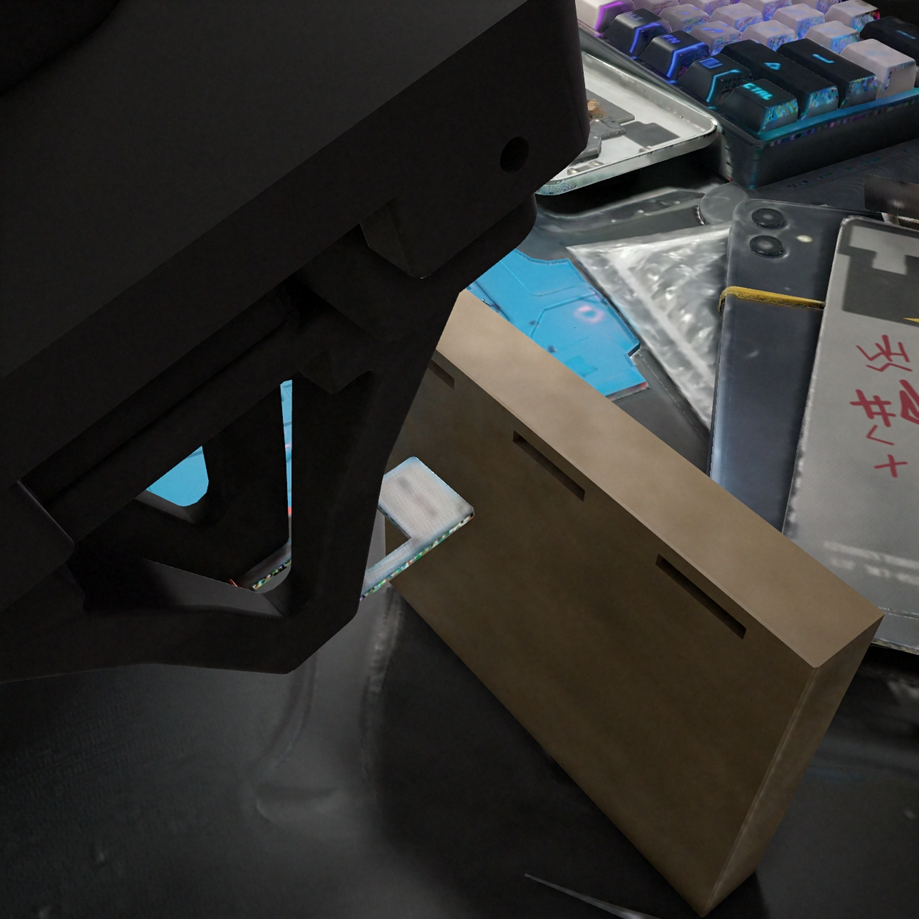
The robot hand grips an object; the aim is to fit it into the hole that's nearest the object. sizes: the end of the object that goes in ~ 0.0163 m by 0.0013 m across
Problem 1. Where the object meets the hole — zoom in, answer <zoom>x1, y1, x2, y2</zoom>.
<zoom>260, 230, 640, 610</zoom>
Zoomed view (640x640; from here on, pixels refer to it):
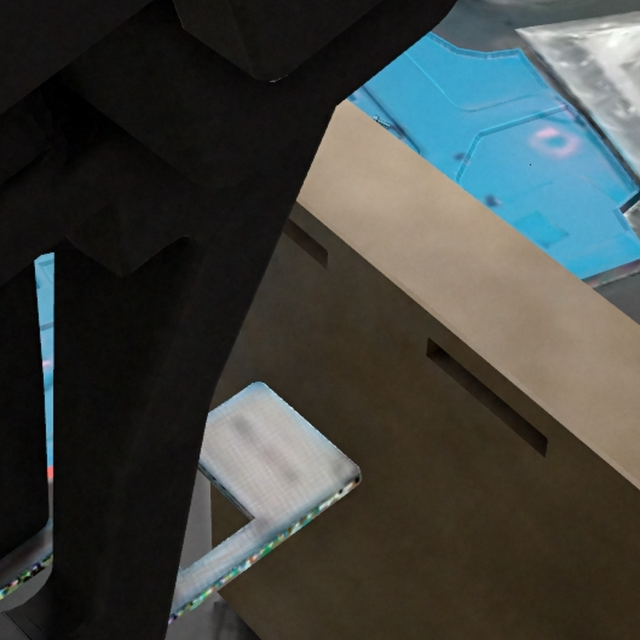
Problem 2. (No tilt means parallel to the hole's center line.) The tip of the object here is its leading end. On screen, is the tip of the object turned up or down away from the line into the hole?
up
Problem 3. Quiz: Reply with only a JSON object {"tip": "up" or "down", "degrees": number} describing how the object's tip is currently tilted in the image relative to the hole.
{"tip": "up", "degrees": 5.5}
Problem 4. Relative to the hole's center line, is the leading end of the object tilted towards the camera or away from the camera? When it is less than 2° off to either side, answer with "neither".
towards
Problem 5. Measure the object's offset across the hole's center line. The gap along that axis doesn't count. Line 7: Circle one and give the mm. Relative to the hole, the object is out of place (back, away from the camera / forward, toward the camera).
Back, away from the camera, 3 mm
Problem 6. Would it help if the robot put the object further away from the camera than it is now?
No
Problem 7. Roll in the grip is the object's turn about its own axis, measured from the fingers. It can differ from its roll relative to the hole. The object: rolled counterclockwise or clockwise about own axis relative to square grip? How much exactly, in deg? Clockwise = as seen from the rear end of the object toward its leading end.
clockwise, 1.4°
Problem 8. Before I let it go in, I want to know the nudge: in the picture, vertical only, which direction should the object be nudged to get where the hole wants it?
Down
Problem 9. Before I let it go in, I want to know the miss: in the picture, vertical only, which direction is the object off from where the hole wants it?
Up
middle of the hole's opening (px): (485, 395)
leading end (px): (312, 426)
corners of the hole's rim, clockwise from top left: (427, 336), (548, 439), (545, 458), (426, 355)
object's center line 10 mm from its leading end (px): (229, 484)
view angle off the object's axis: 72.0°
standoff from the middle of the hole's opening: 17 mm
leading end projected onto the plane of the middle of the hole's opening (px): (444, 355)
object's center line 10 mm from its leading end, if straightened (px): (227, 472)
